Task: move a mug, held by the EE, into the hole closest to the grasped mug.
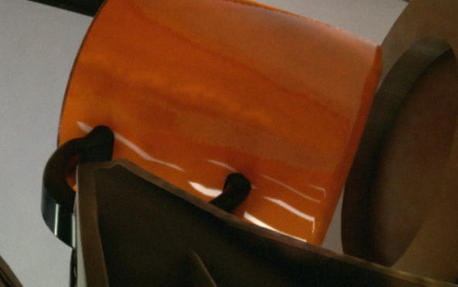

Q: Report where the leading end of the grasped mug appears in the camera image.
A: [347, 163]

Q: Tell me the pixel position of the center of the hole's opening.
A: [390, 156]

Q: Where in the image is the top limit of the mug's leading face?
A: [385, 54]

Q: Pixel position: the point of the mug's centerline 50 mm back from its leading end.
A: [212, 116]

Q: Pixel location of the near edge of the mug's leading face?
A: [351, 165]

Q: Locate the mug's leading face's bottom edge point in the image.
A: [309, 271]

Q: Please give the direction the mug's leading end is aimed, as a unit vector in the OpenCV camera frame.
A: [0.92, 0.32, -0.20]

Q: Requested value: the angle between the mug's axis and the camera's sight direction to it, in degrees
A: 88 degrees

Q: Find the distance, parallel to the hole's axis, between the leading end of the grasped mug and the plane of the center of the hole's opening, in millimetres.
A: 14.4 mm

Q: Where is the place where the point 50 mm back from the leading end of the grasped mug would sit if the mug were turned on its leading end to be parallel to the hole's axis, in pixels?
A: [208, 121]

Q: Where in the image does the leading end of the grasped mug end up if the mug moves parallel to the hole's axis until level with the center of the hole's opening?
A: [386, 175]

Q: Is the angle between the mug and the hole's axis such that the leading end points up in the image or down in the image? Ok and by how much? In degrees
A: down, 2 degrees

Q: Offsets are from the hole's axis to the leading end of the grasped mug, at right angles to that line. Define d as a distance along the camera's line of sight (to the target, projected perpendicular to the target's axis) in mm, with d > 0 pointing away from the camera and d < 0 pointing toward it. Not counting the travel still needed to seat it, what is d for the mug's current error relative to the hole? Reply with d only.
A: -2.2

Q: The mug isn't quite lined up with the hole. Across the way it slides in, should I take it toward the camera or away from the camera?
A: away

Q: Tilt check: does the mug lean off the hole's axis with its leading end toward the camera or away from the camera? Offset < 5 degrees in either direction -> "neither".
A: toward
